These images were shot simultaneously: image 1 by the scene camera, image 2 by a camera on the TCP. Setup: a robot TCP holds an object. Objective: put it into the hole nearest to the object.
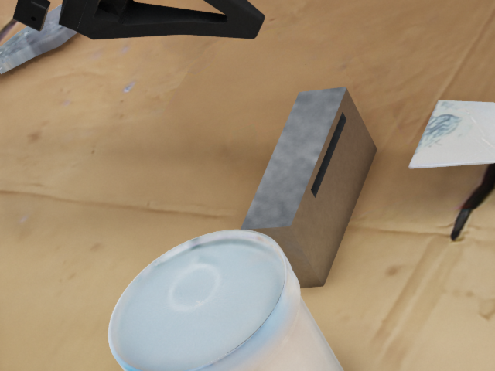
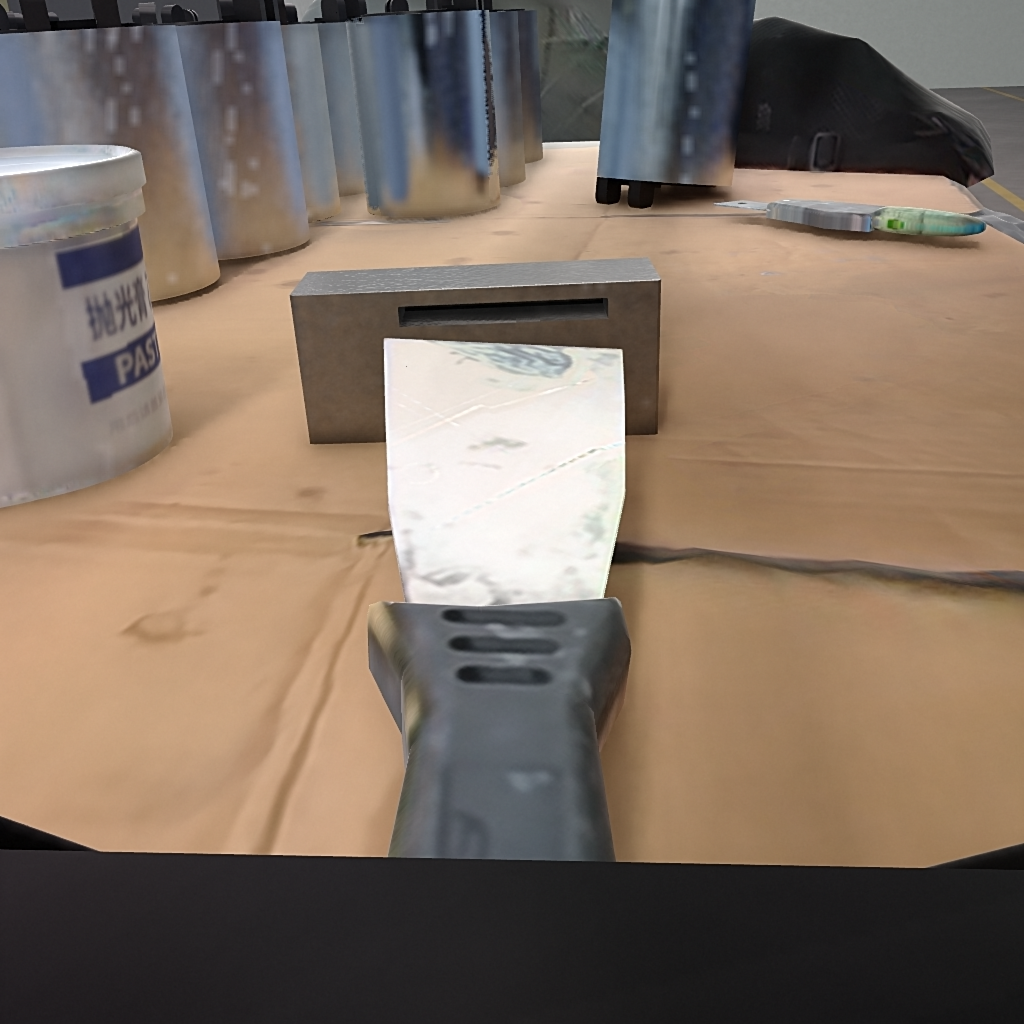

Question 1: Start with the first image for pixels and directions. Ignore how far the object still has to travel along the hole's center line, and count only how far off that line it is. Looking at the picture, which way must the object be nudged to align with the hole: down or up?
Down

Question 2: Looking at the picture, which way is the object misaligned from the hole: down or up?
Up

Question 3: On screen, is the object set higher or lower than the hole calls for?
higher

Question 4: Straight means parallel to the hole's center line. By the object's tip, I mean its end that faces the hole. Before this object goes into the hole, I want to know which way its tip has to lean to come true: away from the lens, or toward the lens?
Away from the lens

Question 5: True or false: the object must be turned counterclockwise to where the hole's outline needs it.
True

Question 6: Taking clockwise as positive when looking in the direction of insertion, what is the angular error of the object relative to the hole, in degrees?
5.2°

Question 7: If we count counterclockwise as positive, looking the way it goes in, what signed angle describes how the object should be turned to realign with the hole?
5.2°

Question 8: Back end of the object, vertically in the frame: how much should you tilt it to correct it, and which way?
5.1°, up

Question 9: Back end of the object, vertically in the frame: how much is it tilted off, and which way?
5.1°, down

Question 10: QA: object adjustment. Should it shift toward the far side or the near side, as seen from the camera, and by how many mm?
Far side, 4.2 mm
